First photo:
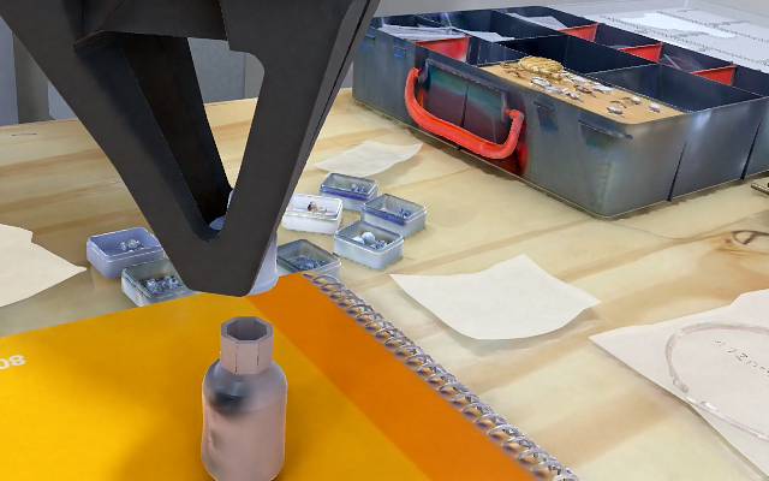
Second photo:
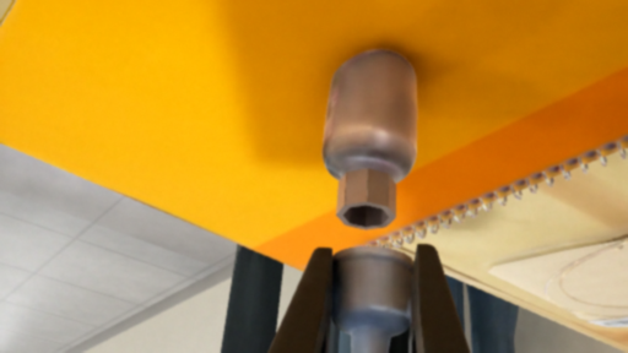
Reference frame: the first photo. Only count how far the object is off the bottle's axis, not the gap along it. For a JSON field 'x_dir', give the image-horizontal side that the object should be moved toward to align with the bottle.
right
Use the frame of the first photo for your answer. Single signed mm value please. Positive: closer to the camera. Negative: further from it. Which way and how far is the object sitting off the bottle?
-2
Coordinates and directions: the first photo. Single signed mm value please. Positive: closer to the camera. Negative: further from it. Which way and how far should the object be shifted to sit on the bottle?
2
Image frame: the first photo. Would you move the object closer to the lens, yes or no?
Yes
